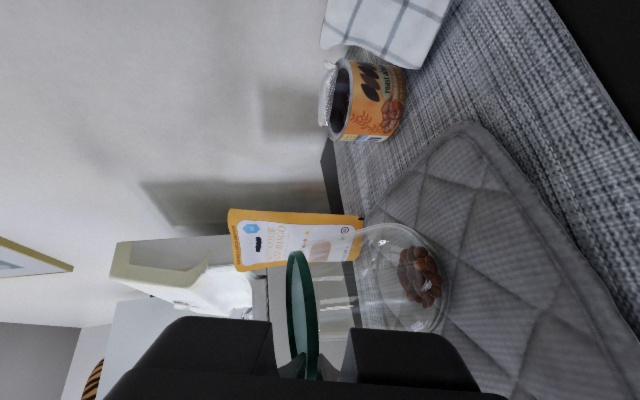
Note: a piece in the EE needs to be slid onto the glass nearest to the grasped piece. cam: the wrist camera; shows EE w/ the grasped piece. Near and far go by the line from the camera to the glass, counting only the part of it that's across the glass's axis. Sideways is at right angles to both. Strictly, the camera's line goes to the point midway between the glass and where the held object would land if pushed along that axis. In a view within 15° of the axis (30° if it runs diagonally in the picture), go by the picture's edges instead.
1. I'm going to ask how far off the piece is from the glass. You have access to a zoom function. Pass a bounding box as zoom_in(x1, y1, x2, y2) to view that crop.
zoom_in(140, 110, 430, 400)
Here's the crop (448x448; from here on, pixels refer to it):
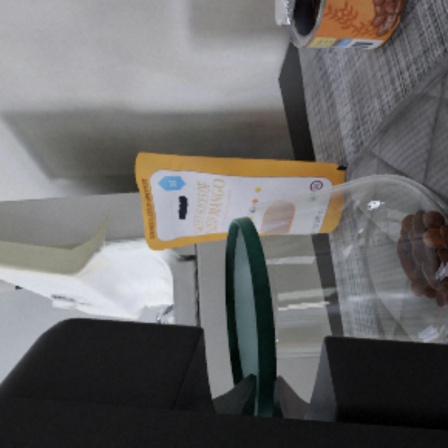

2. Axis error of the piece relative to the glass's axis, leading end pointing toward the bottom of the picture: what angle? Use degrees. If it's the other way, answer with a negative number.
+1

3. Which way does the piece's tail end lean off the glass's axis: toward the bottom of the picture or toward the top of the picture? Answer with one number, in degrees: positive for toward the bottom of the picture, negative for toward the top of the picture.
-1

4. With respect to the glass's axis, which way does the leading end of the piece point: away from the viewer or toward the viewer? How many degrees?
Away, 1 deg
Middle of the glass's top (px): (257, 277)
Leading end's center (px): (251, 312)
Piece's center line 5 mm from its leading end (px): (240, 313)
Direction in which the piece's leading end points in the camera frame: [0.96, -0.01, 0.27]
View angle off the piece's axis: 80 deg
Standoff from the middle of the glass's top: 0.004 m
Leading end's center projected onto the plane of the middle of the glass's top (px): (259, 310)
